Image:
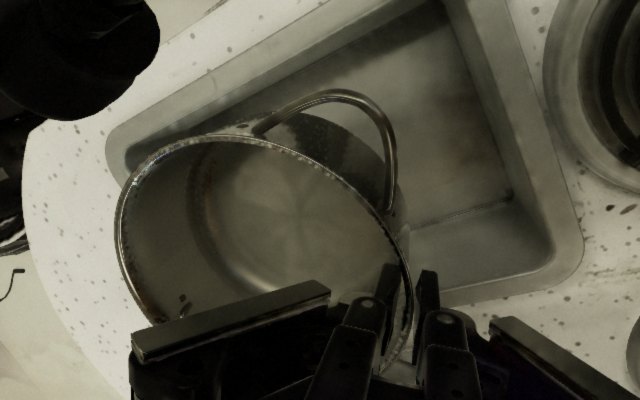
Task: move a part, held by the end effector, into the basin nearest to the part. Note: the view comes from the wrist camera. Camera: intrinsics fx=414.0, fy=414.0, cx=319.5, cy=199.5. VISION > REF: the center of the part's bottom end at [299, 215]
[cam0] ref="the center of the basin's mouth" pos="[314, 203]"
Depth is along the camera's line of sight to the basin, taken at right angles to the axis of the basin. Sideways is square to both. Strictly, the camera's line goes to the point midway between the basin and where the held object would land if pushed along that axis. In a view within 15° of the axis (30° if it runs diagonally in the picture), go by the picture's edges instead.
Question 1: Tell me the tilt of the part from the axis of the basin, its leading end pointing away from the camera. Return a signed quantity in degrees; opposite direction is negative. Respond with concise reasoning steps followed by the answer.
If it were straight, the part would be seen about 34° from end-on
It's seen about 35° from end-on
Its tail end leans 35 - 34 = 1° further from the camera, so its leading end points nearer to the camera
So: -1
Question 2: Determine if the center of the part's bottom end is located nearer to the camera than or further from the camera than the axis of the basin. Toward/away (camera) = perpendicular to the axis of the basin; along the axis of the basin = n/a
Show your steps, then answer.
Leading end at [299, 215], basin at [314, 203]
Gap along the axis ≈ 27.4 mm
Pushed straight in, it lands at [314, 194]
Its miss has a component of 8.0 px nearer to the camera
Scale that way ≈ 1.45 px/mm
Offset = 8.0 / 1.45 = 5.5 mm
So: Nearer
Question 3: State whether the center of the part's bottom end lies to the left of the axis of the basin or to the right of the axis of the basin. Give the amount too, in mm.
3.5 mm left
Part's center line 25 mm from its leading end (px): [283, 240]
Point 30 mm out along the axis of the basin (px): [298, 228]
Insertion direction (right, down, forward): [0.27, -0.43, 0.86]
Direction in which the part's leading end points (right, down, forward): [0.27, -0.44, 0.85]
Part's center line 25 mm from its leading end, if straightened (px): [283, 239]
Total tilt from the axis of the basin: 1 degree
